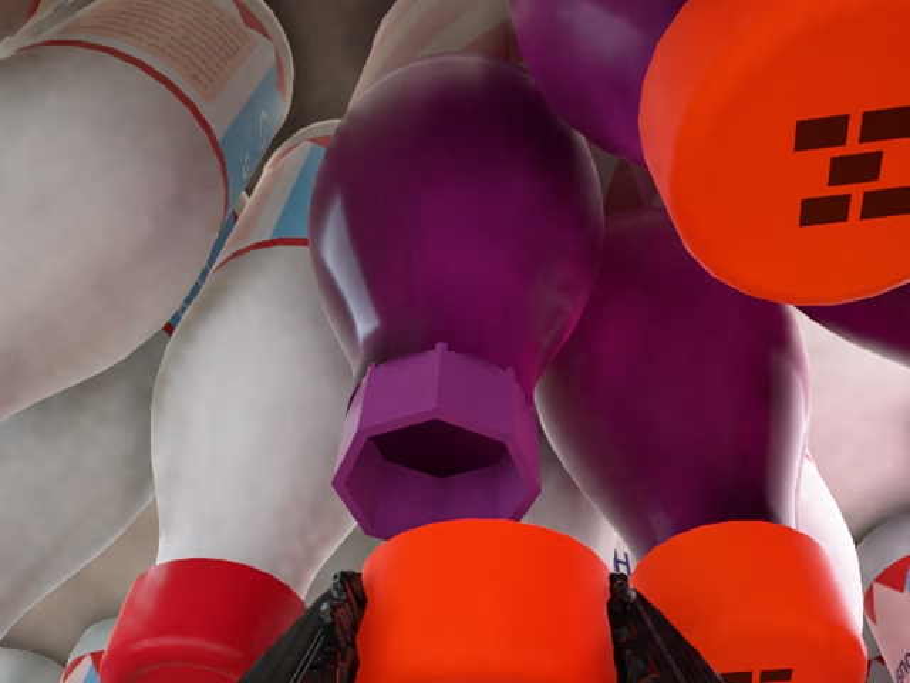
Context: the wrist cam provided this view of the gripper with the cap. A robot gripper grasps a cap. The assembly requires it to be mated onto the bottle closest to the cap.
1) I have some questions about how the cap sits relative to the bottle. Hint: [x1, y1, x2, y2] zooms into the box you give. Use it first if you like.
[300, 183, 800, 683]
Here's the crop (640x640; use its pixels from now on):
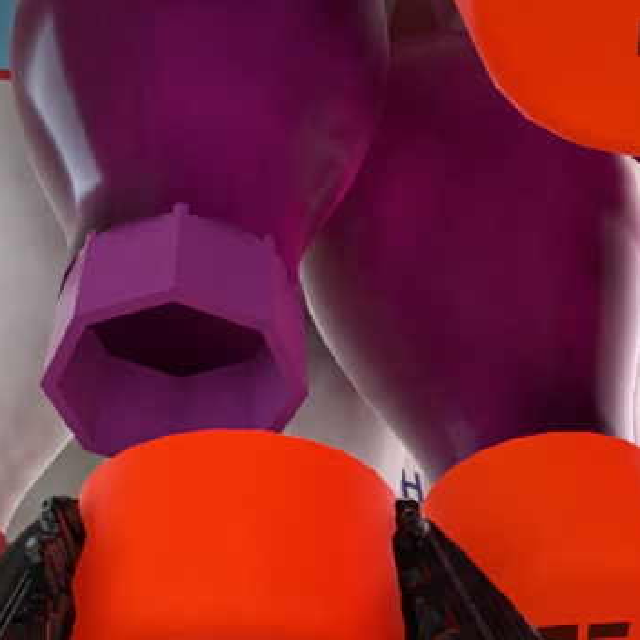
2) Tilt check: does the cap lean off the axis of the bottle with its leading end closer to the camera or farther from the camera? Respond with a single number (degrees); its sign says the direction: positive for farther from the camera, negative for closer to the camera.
-8
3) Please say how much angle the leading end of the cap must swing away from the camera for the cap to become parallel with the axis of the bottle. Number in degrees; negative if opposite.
8
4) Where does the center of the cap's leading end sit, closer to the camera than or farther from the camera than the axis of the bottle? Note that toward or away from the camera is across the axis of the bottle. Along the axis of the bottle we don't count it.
farther
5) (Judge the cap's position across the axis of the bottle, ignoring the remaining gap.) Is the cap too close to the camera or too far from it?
Too far
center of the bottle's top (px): (173, 389)
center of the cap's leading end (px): (237, 519)
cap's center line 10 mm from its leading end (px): (236, 626)
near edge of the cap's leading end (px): (244, 429)
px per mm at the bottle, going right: 10.8
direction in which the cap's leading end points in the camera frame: [0.04, -0.70, 0.71]
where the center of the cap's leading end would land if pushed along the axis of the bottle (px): (237, 467)
